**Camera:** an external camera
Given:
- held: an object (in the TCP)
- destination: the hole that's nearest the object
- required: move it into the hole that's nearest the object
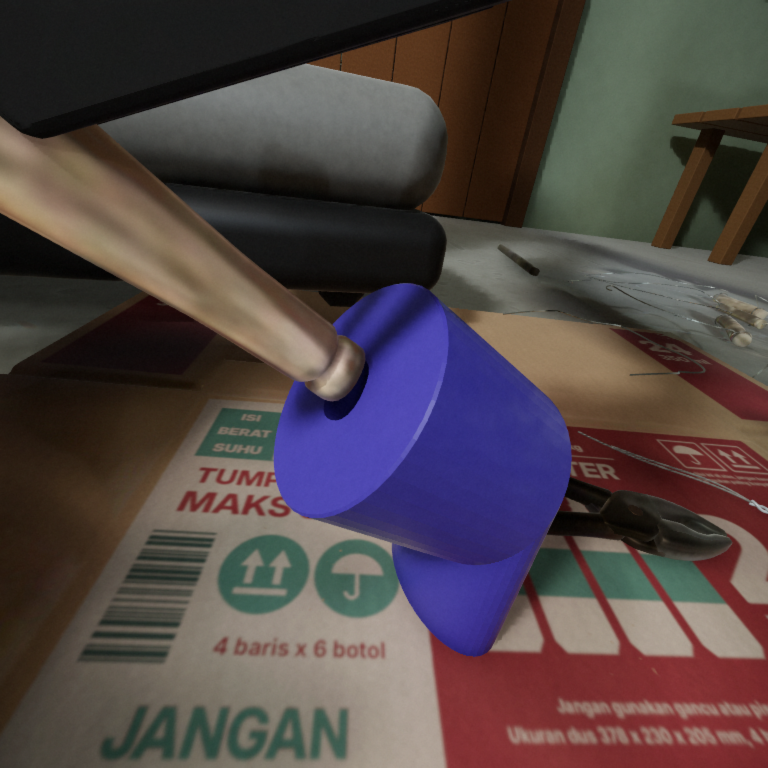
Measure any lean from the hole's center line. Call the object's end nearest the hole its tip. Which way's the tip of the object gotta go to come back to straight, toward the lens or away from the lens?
Toward

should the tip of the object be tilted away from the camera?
no

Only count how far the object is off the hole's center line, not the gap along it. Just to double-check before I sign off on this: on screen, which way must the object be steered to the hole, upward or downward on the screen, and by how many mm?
Downward, 2.8 mm

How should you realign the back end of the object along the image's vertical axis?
Tilt it down

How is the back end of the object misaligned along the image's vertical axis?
Tilted up
